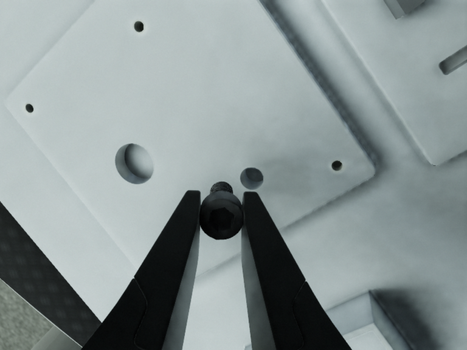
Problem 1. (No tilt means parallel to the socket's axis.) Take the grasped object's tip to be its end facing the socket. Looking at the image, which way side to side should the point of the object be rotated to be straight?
Right
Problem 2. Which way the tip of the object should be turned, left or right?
It should be turned to the right.
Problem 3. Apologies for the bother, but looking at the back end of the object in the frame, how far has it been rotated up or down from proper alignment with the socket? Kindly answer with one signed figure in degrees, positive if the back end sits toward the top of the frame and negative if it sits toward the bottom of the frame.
+4°
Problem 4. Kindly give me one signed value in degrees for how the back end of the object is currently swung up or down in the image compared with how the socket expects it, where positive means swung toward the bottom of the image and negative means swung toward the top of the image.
-4°
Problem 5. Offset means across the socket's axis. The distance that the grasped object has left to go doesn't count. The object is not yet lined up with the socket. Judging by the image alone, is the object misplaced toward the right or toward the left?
Toward the left
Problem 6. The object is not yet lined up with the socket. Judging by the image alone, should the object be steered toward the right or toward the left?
Toward the right
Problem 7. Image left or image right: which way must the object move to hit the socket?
Image right
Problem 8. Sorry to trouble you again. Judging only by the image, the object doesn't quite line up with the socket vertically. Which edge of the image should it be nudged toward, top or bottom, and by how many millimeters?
Top, 1.9 mm
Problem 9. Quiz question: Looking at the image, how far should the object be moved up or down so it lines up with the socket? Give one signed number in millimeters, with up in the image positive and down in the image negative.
+1.9 mm
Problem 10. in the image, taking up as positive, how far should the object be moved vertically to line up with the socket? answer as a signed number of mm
+1.9 mm
